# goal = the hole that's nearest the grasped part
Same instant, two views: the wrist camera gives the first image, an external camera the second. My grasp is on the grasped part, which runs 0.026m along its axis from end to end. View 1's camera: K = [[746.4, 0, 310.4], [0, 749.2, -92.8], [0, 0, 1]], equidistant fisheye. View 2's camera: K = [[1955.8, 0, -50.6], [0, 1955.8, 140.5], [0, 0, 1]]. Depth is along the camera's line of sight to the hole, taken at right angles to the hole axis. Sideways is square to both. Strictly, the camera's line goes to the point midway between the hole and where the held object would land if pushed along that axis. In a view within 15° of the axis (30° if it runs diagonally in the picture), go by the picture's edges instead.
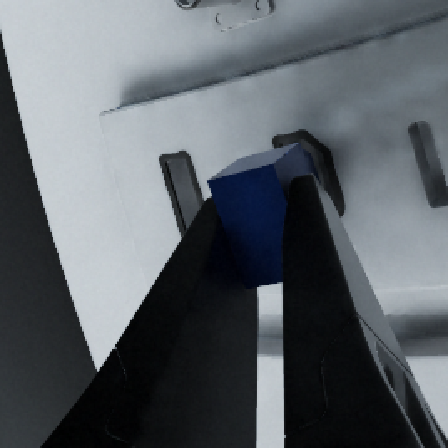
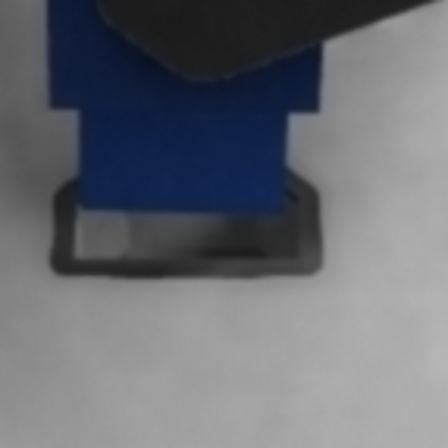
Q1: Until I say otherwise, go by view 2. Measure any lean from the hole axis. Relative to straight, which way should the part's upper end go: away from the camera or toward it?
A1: Its upper end should go toward the camera.

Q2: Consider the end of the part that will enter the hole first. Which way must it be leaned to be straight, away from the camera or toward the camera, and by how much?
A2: Away from the camera, 19°

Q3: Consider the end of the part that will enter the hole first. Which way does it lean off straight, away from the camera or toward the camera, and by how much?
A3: Toward the camera, 19°

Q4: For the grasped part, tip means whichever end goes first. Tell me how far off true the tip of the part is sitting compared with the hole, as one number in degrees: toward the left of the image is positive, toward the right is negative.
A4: 4°

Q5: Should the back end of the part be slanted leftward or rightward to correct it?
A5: It should be slanted leftward.
